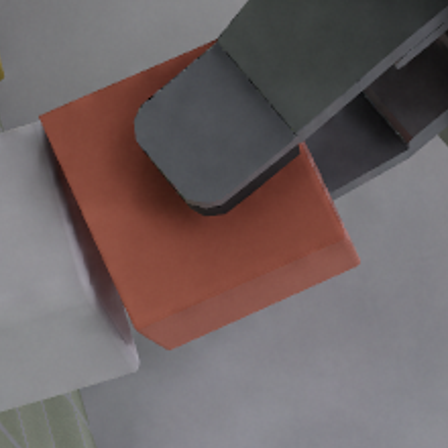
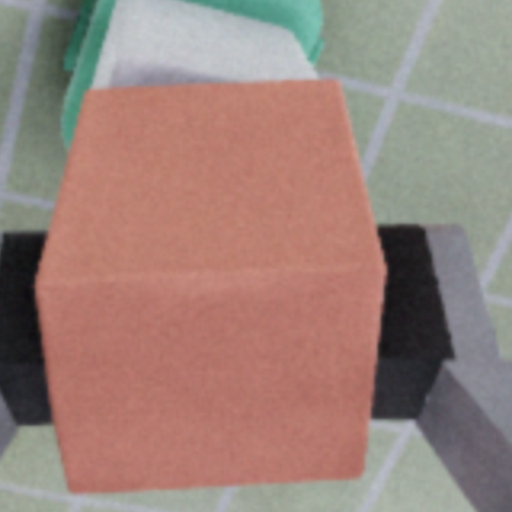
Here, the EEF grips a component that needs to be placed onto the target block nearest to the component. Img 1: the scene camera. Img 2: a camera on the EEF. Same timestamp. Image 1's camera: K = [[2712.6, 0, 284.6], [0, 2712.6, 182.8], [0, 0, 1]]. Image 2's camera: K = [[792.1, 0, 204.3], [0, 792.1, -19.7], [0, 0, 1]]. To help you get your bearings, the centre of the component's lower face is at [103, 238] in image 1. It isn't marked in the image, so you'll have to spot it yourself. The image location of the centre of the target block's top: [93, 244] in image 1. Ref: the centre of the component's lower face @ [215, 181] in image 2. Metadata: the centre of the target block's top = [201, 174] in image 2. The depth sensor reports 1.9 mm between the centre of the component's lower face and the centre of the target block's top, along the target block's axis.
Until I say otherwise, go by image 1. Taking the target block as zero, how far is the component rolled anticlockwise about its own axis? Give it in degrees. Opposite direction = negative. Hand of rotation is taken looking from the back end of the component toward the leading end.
+18
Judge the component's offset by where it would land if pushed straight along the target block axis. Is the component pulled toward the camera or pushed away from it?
pulled
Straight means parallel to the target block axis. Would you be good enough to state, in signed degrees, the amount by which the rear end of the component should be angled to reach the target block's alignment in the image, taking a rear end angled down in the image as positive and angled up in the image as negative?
+5°
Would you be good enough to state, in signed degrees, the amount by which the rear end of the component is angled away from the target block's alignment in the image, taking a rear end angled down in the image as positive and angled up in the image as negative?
-5°
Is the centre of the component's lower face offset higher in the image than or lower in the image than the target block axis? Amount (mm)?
0 mm
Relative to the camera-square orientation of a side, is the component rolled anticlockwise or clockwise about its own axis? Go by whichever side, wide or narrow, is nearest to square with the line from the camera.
clockwise
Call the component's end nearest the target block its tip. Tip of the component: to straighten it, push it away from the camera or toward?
Away
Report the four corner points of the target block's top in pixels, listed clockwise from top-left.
[37, 106], [94, 203], [146, 377], [91, 289]
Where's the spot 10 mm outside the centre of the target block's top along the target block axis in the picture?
[154, 221]
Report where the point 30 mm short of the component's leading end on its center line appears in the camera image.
[281, 154]
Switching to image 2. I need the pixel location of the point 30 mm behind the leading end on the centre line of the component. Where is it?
[221, 366]
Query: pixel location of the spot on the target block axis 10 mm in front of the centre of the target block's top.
[203, 218]
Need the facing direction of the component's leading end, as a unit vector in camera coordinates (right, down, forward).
[-0.01, -0.46, 0.89]
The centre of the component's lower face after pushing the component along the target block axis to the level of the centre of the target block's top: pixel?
[214, 173]
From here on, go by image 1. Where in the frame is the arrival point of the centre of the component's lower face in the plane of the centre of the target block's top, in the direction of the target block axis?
[91, 242]
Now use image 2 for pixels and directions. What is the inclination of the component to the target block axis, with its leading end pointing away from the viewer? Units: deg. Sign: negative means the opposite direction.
-5
